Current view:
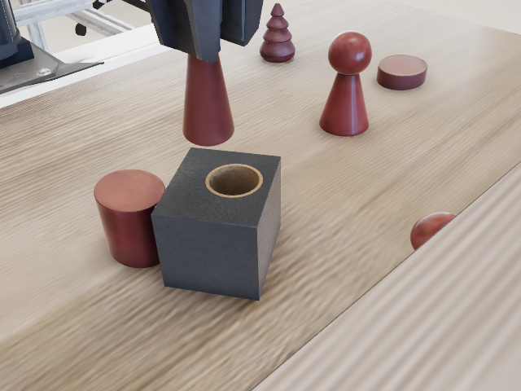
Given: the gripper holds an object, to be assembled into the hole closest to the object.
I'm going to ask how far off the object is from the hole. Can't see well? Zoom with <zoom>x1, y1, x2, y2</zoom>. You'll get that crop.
<zoom>60, 0, 310, 250</zoom>
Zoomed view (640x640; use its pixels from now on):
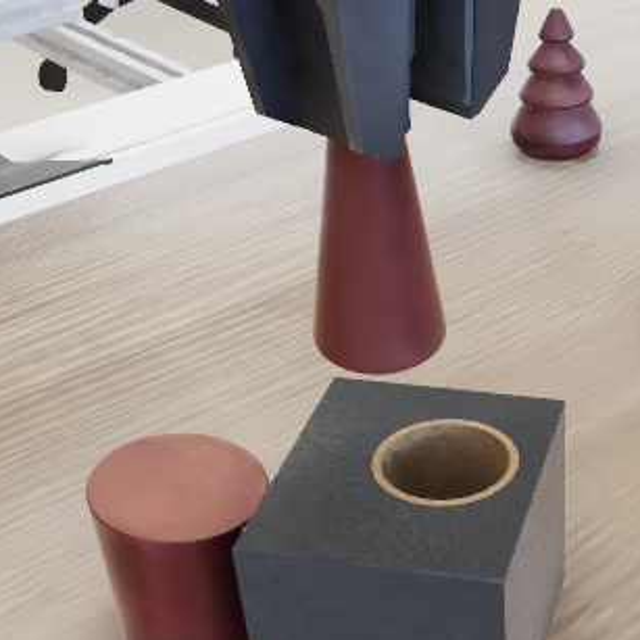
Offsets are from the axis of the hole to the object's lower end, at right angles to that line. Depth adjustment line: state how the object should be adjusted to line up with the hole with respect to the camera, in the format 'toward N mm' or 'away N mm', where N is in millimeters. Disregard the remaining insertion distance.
toward 3.2 mm
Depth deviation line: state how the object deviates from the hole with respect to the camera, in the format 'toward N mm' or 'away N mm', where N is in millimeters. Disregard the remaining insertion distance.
away 3.2 mm
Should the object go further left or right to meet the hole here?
right
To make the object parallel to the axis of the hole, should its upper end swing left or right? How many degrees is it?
Left, 1 degree
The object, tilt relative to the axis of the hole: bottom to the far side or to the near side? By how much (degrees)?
Far side, 10 degrees
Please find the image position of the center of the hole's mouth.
(445, 460)
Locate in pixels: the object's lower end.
(379, 330)
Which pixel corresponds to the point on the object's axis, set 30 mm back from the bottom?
(370, 196)
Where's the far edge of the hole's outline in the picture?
(441, 424)
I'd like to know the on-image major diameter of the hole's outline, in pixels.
129 px
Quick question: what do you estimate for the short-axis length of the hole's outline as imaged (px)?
76 px
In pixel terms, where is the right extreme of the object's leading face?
(446, 327)
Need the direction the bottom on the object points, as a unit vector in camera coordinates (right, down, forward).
[-0.02, 0.67, 0.74]
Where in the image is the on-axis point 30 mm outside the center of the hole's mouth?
(437, 329)
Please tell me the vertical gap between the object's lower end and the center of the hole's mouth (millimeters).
28.6 mm
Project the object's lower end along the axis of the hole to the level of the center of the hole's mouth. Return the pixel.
(391, 455)
